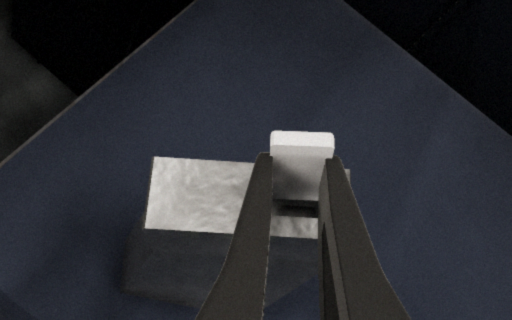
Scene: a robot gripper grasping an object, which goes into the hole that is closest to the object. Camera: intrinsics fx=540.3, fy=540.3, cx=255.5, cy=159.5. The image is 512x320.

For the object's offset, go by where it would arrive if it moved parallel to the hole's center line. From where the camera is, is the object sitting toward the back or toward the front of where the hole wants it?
back
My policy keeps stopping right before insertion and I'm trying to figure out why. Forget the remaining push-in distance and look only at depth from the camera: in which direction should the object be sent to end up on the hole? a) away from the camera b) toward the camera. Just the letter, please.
b
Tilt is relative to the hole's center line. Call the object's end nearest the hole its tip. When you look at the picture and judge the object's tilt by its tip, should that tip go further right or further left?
The tip should go further left.
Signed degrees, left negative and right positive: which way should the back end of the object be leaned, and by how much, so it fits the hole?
+5°
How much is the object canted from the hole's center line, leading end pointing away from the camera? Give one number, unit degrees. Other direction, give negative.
-4
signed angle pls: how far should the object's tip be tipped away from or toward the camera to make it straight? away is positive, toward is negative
+4°
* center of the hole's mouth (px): x=290, y=200
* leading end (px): x=295, y=192
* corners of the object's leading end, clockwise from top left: x=268, y=184, x=321, y=187, x=321, y=200, x=268, y=198
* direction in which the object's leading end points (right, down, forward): [0.00, 0.48, 0.88]
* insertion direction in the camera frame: [-0.05, 0.40, 0.92]
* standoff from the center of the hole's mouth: 2.1 mm
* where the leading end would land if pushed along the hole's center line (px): x=294, y=195
